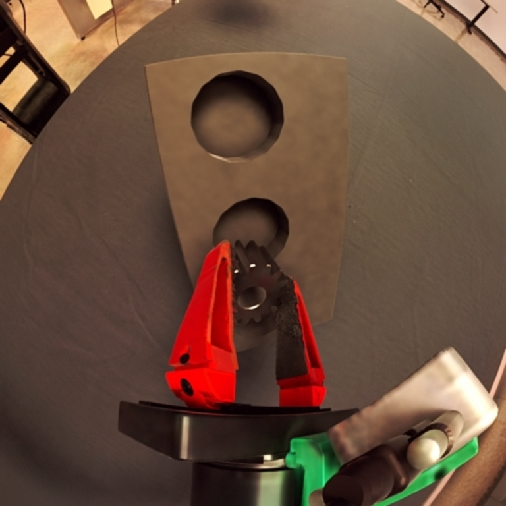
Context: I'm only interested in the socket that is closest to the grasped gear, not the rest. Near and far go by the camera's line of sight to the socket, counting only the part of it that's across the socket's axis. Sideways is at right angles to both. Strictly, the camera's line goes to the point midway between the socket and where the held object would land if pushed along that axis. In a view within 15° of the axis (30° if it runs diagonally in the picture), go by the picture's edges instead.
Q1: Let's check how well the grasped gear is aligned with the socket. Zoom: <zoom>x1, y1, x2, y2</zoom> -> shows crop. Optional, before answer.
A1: <zoom>140, 150, 360, 370</zoom>
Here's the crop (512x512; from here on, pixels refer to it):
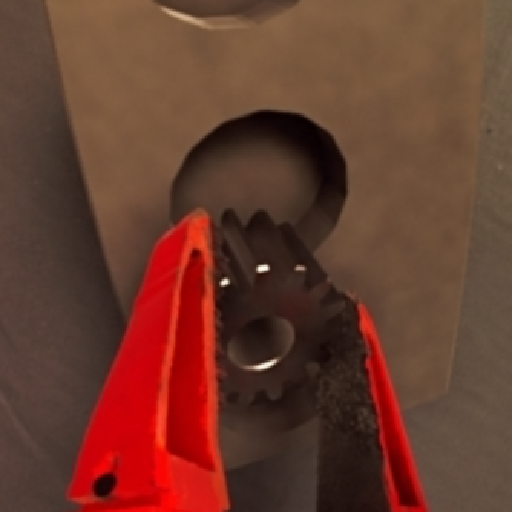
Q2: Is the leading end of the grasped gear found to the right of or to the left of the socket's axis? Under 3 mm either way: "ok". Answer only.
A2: left
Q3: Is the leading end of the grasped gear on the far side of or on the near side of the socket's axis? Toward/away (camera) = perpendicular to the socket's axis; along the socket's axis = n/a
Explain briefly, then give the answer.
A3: Leading end at (229,279), socket at (262,200)
Gap along the axis ≈ 3.2 mm
Pushed straight in, it lands at (226,272)
Its miss has a component of 44.3 px to the far side
Scale that way ≈ 3.24 px/mm
Offset = 44.3 / 3.24 = 13.7 mm
=> far side
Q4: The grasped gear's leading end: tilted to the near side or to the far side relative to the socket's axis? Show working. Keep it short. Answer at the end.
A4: Leading end at (229,279)
20 mm back along its center line: (254,329)
If it were straight, that would be at (253,326)
The difference has a component of 2.5 px to the far side
At about 3.18 px/mm, that's 2.5 / 3.18 = 0.8 mm
Its rear end leans asin(0.8 / 20) = 2° that way, so its leading end points to the near side
=> near side
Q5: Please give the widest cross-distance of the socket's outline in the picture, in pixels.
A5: 188
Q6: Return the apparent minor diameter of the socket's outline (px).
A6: 158
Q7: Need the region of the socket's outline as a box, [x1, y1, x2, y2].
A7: [169, 110, 347, 278]
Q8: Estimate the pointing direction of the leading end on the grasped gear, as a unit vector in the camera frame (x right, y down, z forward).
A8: [-0.33, -0.52, 0.79]
